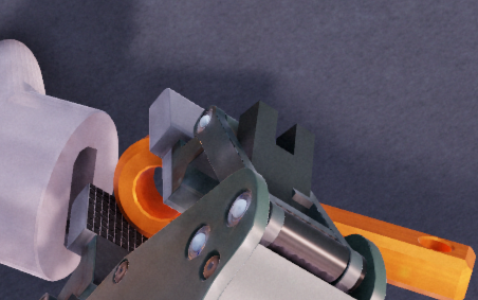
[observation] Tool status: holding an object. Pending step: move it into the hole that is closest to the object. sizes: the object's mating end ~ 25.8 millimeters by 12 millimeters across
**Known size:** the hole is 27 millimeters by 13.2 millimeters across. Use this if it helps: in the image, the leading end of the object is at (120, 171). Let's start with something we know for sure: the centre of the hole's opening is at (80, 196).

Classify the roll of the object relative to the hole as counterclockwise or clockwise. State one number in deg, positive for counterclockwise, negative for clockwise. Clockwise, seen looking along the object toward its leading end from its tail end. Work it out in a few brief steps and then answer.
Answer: Across its leading end, its midline runs from (116, 194) to (123, 148)
Matched to the hole, that would run from (117, 194) to (123, 148)
So it's rolled about 2° clockwise
Final answer: -2
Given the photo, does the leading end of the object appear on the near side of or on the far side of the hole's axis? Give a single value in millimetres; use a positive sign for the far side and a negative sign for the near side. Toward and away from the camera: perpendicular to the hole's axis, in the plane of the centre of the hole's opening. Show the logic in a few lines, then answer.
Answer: Leading end at (120, 171), hole at (80, 196)
Gap along the axis ≈ 9.8 mm
Pushed straight in, it lands at (84, 160)
Its miss has a component of 7.0 px to the near side
Scale that way ≈ 1.5 px/mm
Offset = 7.0 / 1.5 = 4.7 mm
Final answer: -4.7
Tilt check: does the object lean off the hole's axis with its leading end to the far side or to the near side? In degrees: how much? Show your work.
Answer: Leading end at (120, 171)
50 mm back along its center line: (322, 232)
If it were straight, that would be at (323, 233)
The difference has a component of 0.5 px to the near side
At about 0.59 px/mm, that's 0.5 / 0.59 = 0.8 mm
Its tail end leans asin(0.8 / 50) = 1° that way, so its leading end points to the far side
Final answer: 1° to the far side
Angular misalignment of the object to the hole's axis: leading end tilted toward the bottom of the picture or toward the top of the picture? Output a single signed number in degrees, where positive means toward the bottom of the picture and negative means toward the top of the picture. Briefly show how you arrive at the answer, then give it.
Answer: Leading end at (120, 171)
50 mm back along its center line: (322, 232)
If it were straight, that would be at (323, 233)
The difference has a component of 0.5 px toward the top of the picture
At about 4.52 px/mm, that's 0.5 / 4.52 = 0.1 mm
Its tail end leans asin(0.1 / 50) = 0° that way
Final answer: 0
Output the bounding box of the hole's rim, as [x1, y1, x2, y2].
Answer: [64, 142, 96, 250]
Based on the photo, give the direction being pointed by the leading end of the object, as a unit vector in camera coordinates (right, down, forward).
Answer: [-0.88, -0.25, 0.41]
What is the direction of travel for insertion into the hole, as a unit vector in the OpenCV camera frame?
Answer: [-0.88, -0.26, 0.39]
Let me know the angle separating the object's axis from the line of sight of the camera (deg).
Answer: 69
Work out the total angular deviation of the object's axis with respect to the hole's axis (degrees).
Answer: 1
